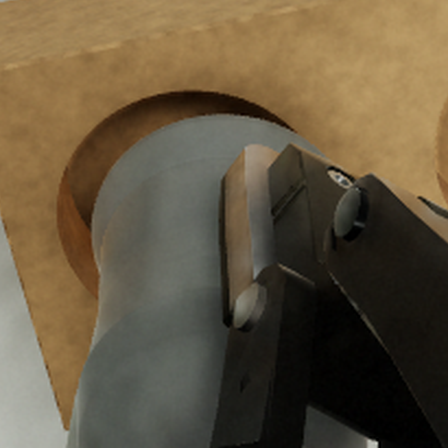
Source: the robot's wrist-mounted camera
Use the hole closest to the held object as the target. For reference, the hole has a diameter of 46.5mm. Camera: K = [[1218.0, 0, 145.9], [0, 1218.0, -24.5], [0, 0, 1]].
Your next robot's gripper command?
Swing the held object's back end 3.3° closer to the camera, pivoting on its leading end. Shift the held object 5.2 mm left. Then guide it straight in.
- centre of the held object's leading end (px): (224, 230)
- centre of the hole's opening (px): (193, 217)
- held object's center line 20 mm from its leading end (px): (223, 303)
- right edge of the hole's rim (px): (331, 217)
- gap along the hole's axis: 4.2 mm
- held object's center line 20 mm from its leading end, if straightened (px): (226, 297)
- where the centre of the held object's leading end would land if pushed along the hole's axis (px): (224, 218)
